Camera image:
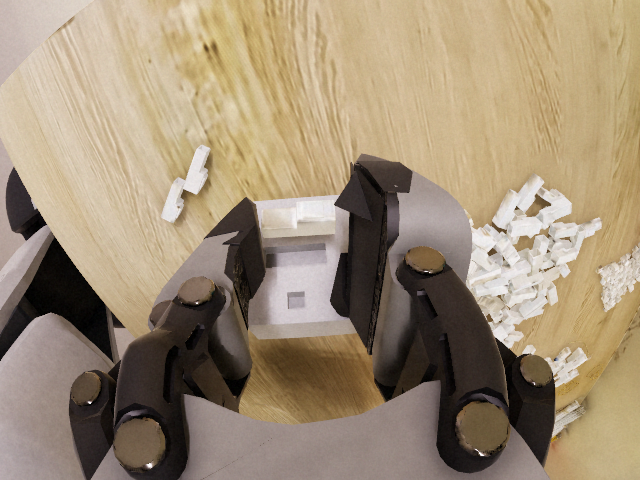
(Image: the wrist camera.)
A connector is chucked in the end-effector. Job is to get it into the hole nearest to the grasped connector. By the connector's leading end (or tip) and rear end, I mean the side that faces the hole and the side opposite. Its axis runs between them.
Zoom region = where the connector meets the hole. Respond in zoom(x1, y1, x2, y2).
zoom(240, 140, 390, 290)
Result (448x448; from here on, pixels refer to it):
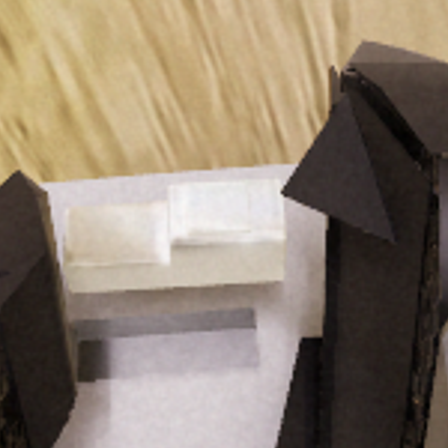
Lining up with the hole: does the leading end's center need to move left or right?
left
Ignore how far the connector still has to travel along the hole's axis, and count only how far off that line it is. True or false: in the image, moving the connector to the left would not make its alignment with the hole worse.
True
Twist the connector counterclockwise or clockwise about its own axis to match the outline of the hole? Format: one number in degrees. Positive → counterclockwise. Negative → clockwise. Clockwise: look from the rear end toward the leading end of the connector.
0
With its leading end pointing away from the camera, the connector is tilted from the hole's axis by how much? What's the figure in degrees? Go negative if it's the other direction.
0
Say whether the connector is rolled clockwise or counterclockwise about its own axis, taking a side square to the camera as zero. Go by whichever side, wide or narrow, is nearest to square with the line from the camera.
clockwise
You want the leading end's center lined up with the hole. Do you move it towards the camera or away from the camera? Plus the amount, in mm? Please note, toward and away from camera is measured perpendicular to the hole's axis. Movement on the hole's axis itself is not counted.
0.0 mm
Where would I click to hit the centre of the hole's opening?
(163,344)
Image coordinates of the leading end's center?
(176,257)
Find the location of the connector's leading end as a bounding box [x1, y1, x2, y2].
[70, 221, 284, 295]
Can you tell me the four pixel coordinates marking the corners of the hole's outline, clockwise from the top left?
(70,320), (254,307), (260,369), (69,382)
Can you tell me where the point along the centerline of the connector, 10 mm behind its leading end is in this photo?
(170,208)
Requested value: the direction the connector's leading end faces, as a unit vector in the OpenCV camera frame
[0.01, 0.51, 0.86]
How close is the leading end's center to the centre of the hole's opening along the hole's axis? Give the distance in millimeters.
21.4 mm
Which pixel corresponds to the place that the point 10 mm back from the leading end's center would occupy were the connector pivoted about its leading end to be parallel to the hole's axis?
(168,209)
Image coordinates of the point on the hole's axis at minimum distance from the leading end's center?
(145,263)
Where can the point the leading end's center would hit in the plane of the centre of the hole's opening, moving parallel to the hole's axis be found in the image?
(189,339)
